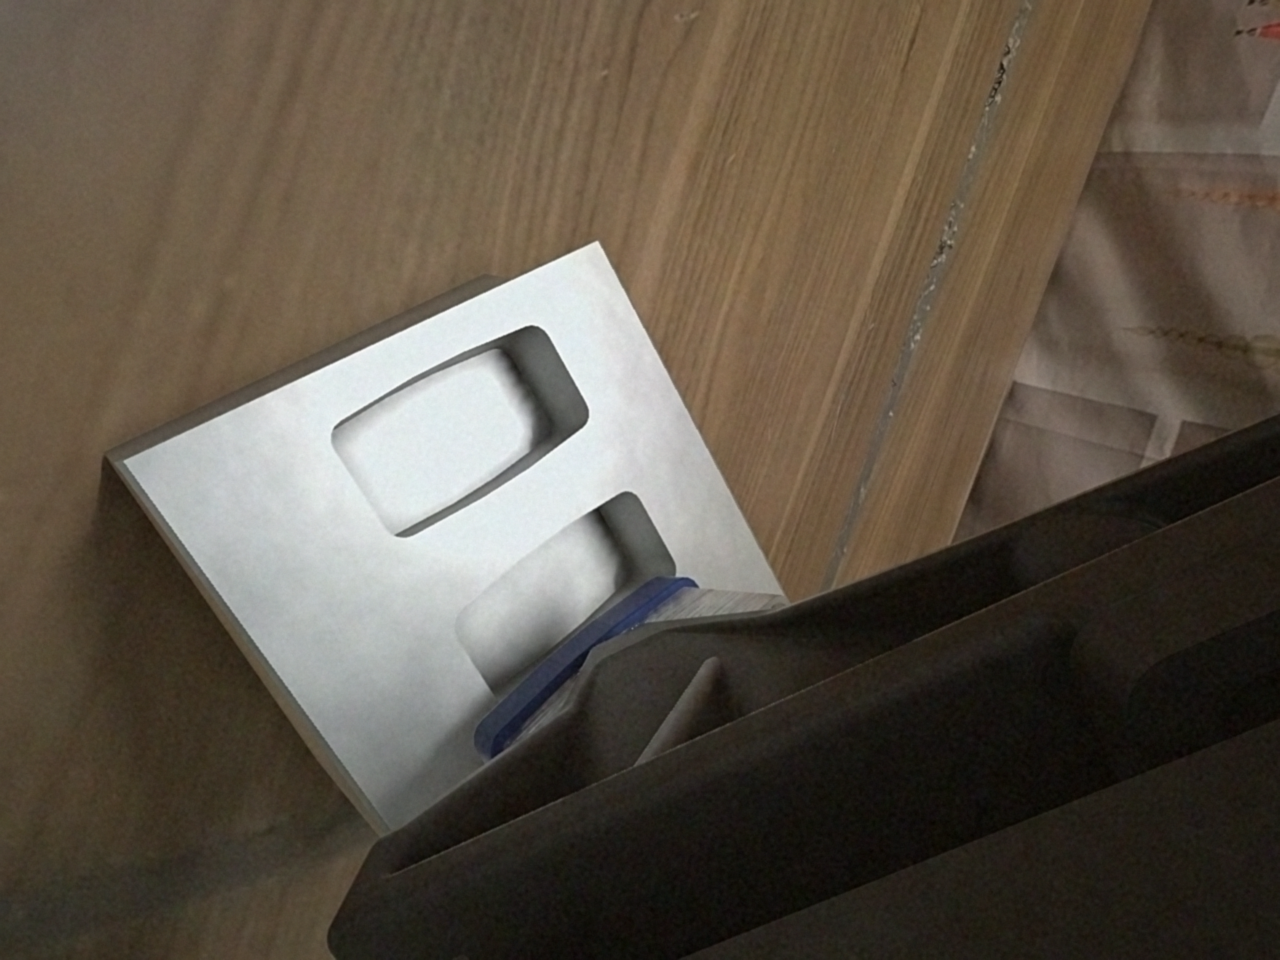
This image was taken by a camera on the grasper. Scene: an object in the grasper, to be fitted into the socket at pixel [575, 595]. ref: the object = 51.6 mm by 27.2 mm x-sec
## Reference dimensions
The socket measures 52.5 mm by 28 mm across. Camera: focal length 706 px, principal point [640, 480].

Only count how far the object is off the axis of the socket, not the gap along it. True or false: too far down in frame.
True
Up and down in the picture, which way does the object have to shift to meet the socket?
Up
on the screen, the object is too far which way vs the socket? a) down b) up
a
